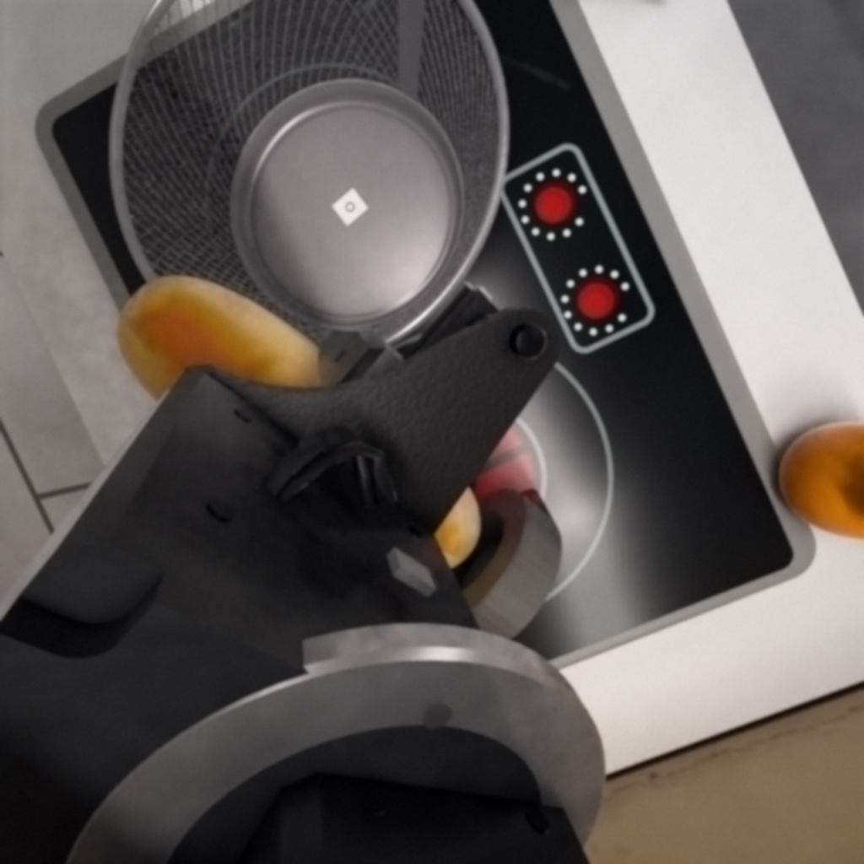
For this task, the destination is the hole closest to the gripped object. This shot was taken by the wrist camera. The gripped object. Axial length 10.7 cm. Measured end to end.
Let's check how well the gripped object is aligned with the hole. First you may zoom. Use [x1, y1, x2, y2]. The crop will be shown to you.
[70, 180, 550, 660]
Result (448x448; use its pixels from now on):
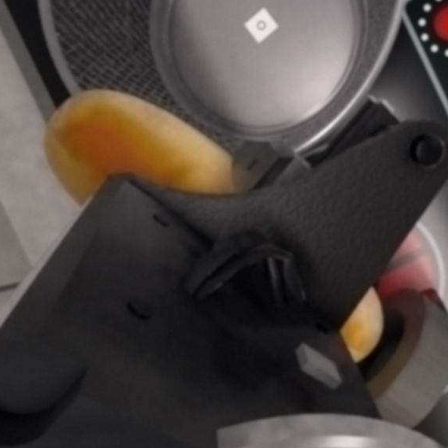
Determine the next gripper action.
It's lined up and straight, so guide it straight in.
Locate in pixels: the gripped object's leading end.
(369, 343)
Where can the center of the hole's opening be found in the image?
(371, 347)
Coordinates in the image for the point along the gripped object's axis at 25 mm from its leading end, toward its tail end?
(308, 297)
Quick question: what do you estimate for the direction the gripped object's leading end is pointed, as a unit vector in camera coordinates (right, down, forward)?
[0.74, 0.61, 0.28]
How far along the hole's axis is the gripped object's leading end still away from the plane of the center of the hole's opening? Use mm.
1 mm
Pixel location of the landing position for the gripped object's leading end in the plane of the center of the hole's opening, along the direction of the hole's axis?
(372, 346)
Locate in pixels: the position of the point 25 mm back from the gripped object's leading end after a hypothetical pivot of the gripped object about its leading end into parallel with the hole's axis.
(308, 297)
